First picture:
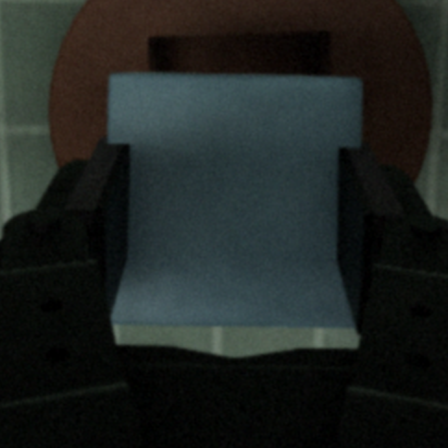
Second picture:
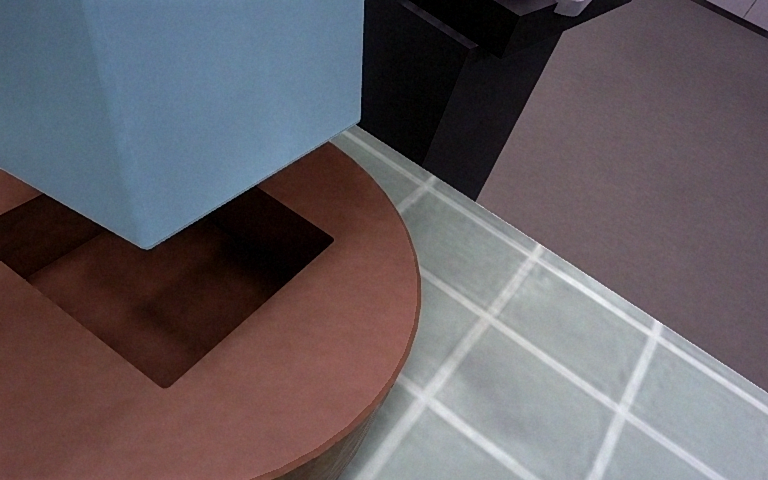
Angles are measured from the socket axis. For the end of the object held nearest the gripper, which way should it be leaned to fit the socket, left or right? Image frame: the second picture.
right
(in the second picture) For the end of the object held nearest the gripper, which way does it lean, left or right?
left
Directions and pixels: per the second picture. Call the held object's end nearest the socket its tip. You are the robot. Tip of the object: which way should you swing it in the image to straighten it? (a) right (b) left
b
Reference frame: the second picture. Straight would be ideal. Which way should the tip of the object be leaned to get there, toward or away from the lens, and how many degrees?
Away from the lens, 10.2°
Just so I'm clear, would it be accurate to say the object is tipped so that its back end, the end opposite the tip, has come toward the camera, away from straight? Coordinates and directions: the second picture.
No
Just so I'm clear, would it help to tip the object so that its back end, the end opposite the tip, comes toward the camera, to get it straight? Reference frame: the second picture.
Yes
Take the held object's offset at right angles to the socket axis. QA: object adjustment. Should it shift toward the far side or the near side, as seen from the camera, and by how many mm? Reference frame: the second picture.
Far side, 4.5 mm
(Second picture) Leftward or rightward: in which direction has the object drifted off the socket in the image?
Leftward
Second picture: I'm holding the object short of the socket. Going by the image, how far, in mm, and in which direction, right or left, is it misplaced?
0.8 mm, left
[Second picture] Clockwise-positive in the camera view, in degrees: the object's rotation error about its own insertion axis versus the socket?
3.0°
